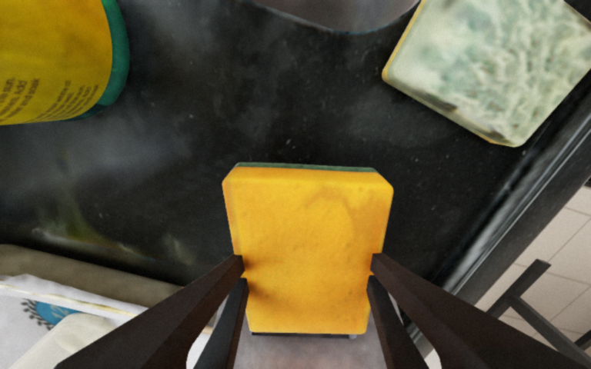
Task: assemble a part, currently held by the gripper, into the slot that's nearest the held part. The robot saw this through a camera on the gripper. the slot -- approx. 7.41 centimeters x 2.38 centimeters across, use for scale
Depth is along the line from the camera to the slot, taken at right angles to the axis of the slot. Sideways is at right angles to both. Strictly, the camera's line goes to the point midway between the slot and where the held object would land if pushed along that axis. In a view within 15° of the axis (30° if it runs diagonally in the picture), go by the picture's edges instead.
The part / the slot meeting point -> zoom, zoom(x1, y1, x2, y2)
zoom(180, 99, 450, 369)
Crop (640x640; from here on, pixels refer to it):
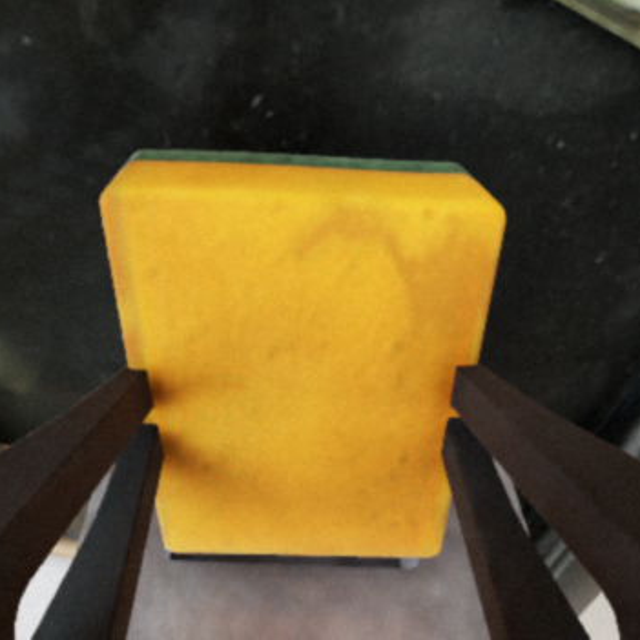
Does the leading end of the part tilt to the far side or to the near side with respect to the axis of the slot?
near side
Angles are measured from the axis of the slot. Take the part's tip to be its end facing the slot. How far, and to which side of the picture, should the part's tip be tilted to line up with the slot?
9° to the left
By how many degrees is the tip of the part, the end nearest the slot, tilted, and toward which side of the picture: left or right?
9° to the right
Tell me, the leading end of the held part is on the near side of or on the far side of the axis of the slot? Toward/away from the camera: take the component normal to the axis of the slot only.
near side
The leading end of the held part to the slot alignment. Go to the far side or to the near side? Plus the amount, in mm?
far side, 2.6 mm
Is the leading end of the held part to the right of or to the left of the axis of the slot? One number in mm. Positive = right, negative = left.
2.4
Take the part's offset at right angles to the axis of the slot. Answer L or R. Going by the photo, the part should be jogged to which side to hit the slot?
L
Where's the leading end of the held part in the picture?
(299, 516)
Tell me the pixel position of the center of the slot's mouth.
(290, 516)
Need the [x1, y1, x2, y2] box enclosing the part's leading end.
[165, 477, 437, 560]
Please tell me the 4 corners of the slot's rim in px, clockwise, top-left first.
(174, 468), (404, 477), (420, 569), (159, 559)
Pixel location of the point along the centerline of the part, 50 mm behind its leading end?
(302, 384)
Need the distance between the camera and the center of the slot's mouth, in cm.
17.1 cm
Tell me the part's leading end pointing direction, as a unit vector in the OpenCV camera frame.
[0.01, 0.90, 0.43]
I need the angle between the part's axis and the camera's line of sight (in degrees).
31 deg
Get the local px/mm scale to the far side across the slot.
3.7
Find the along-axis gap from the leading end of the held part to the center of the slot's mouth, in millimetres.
12.4 mm
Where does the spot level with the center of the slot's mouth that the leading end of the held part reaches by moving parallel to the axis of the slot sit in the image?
(295, 528)
